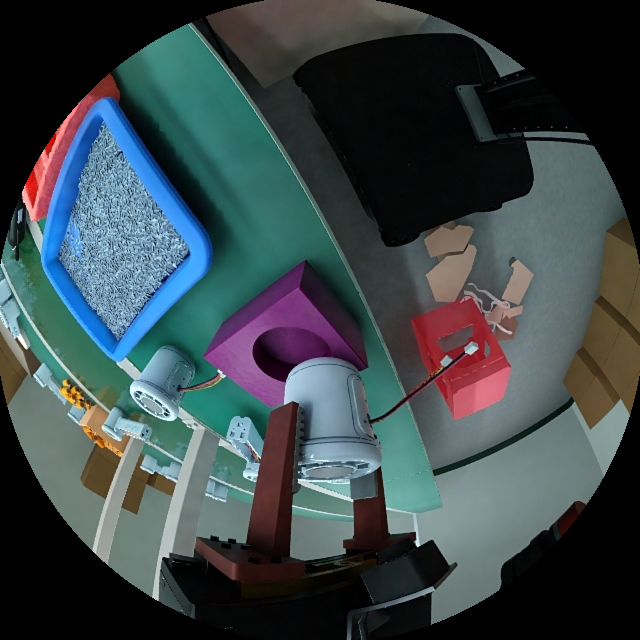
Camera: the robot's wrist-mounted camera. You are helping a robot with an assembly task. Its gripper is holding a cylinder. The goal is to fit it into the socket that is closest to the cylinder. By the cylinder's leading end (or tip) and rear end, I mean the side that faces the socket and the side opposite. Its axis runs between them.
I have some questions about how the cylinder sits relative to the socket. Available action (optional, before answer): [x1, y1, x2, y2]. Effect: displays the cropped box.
[180, 280, 440, 540]
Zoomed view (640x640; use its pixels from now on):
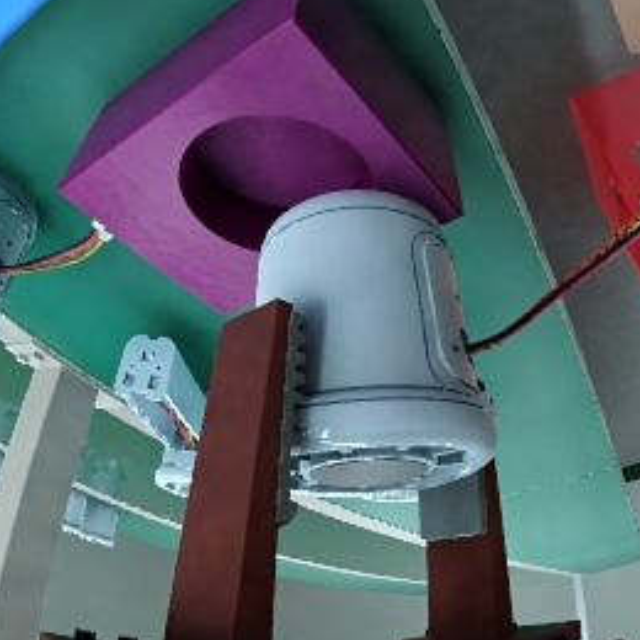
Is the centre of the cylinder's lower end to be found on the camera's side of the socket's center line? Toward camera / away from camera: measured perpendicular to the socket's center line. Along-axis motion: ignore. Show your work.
Leading end at [353, 245], socket at [275, 193]
Gap along the axis ≈ 4.1 mm
Pushed straight in, it lands at [353, 234]
Its miss has a component of 33.9 px away from the camera
Scale that way ≈ 2.48 px/mm
Offset = 33.9 / 2.48 = 13.7 mm
So: No
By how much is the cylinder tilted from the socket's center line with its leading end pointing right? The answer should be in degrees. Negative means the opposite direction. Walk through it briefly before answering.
Leading end at [353, 245]
50 mm back along its center line: [365, 418]
If it were straight, that would be at [350, 415]
The difference has a component of 16.2 px right
At about 4.52 px/mm, that's 16.2 / 4.52 = 3.6 mm
Its rear end leans asin(3.6 / 50) = 4° that way, so its leading end points left
So: -4
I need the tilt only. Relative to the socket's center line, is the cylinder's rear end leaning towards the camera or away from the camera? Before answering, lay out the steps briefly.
Leading end at [353, 245]
50 mm back along its center line: [365, 418]
If it were straight, that would be at [350, 415]
The difference has a component of 2.8 px away from the camera
At about 1.65 px/mm, that's 2.8 / 1.65 = 1.7 mm
Its rear end leans asin(1.7 / 50) = 2° that way, so its leading end points towards the camera
So: Away
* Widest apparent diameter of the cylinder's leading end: 174 px
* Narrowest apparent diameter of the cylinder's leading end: 105 px
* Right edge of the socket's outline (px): [374, 202]
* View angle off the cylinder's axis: 53 deg
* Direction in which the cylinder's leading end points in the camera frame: [-0.04, -0.61, 0.79]
